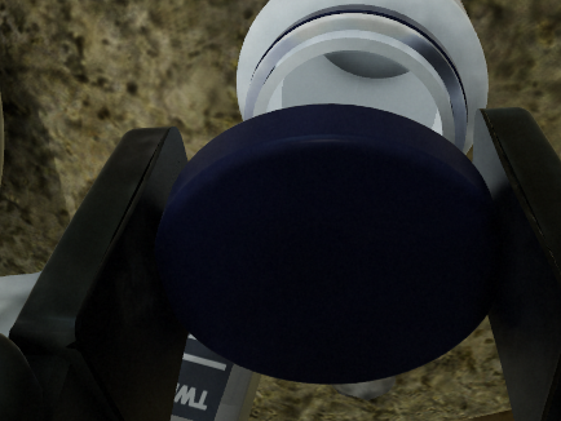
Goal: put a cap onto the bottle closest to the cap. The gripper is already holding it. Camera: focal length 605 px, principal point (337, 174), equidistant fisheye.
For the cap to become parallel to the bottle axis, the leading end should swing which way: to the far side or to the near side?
far side

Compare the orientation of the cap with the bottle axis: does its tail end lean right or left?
right

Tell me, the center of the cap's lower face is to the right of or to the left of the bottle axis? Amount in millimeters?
0.0 mm
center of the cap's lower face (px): (330, 248)
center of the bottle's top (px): (352, 137)
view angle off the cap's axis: 44 degrees
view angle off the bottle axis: 24 degrees
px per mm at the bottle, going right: 6.2
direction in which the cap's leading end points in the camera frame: [-0.01, -0.60, 0.80]
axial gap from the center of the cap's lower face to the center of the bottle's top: 31.6 mm
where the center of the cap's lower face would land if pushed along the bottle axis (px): (351, 137)
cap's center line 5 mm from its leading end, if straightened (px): (325, 274)
